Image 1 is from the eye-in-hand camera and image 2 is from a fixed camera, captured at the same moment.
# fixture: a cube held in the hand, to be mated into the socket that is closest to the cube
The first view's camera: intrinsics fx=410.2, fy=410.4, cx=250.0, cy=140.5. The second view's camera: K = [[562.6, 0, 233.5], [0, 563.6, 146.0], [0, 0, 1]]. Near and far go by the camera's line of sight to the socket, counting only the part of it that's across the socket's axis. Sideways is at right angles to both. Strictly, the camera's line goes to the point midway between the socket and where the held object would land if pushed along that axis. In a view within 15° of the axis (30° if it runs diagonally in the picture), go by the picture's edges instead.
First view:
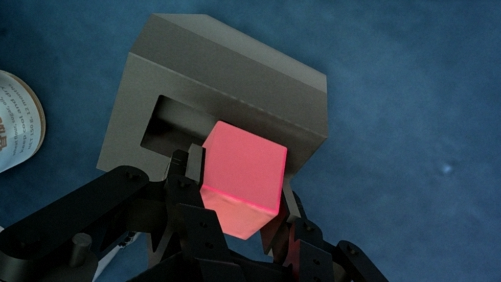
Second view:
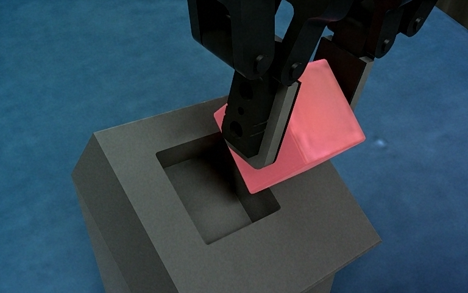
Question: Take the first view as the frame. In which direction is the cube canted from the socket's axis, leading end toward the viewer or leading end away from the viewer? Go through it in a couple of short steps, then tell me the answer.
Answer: If it were straight, the cube would be seen about 47° from end-on
It's seen about 56° from end-on
Its rear end leans 56 - 47 = 9° away from the viewer, so its leading end points toward the viewer
So: toward
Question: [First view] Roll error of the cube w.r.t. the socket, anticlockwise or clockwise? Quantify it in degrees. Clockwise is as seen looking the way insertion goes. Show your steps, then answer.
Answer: Across its leading end, its midline runs from [206, 138] to [271, 164]
Matched to the socket, that would run from [206, 138] to [271, 164]
So it's rolled about 0°
So: 0°
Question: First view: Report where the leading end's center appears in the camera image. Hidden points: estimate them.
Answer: [239, 151]
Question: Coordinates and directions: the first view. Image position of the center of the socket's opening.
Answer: [186, 136]
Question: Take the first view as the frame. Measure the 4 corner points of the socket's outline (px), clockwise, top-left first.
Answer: [159, 93], [238, 126], [209, 172], [139, 146]
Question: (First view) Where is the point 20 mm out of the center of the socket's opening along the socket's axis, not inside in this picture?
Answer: [177, 166]
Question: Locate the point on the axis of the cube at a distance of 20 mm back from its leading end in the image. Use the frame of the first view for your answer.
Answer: [232, 186]
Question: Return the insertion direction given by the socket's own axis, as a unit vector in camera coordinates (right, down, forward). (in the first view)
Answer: [0.11, -0.70, 0.70]
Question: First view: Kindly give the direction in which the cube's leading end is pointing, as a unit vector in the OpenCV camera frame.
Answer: [0.16, -0.79, 0.59]
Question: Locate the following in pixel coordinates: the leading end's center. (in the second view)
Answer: [261, 143]
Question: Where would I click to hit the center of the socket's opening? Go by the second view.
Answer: [220, 181]
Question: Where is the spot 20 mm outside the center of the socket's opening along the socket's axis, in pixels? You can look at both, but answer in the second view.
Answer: [244, 157]
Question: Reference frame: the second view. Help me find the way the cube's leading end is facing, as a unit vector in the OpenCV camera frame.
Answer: [-0.54, 0.36, 0.76]
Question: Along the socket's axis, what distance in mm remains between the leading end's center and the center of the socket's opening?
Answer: 3.6 mm
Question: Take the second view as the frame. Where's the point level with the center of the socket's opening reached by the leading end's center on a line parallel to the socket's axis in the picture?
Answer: [257, 147]
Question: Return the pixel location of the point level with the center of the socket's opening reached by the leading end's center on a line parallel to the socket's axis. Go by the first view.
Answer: [240, 146]
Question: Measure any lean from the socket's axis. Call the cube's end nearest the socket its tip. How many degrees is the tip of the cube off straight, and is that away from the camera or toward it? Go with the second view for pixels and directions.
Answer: 2°, away from the camera
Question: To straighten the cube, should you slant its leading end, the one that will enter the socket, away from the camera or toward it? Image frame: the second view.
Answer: toward
